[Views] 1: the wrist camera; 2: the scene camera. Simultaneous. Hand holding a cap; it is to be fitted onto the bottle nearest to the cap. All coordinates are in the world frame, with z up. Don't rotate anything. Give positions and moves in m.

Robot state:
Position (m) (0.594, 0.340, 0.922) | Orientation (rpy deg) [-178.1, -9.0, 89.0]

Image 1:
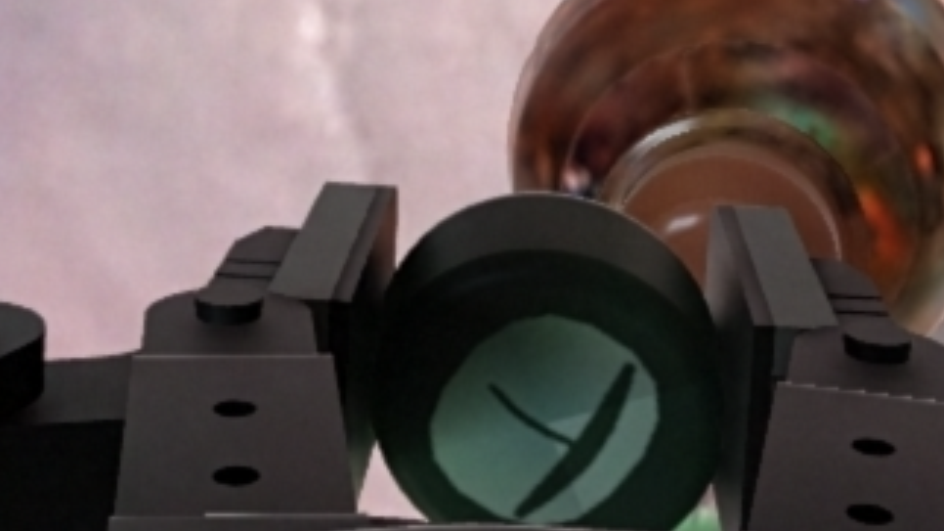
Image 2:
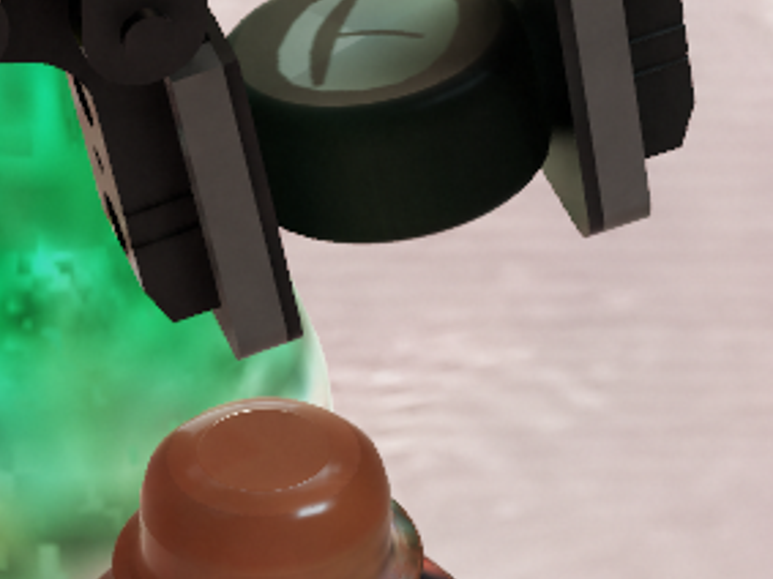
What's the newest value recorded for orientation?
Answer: [-178.1, -9.0, 89.0]
